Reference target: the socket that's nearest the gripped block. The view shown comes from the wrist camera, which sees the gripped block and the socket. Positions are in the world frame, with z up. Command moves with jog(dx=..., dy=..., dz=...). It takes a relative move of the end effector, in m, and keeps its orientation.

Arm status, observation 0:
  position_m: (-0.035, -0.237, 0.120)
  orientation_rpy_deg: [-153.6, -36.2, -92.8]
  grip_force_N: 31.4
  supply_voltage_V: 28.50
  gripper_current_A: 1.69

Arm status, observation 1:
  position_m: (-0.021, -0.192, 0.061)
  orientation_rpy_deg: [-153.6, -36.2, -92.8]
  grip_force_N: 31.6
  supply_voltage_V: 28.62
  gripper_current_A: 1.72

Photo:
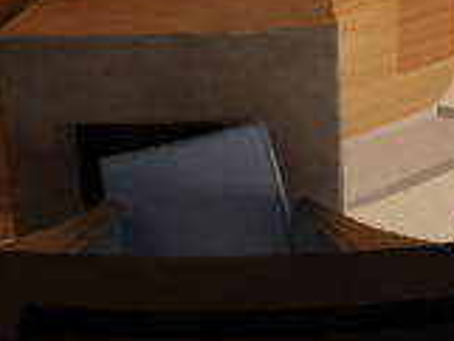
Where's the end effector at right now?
(-0.021, -0.192, 0.061)
